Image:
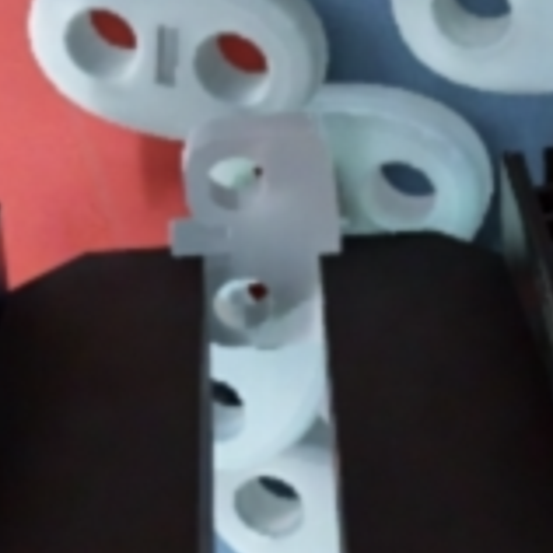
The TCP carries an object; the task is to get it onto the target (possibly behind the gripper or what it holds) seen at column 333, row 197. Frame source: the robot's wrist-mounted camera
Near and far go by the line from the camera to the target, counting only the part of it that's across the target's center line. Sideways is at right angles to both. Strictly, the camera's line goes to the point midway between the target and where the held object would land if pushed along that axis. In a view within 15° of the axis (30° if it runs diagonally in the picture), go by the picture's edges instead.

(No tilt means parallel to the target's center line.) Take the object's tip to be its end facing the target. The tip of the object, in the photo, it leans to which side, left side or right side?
left

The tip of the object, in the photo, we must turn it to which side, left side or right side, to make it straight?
right

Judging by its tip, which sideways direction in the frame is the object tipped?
Left

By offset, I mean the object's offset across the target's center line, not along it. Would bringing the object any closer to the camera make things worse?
No

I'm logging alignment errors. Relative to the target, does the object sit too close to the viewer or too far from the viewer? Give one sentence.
It sits too far from the viewer.

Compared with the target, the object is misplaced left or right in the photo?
Left
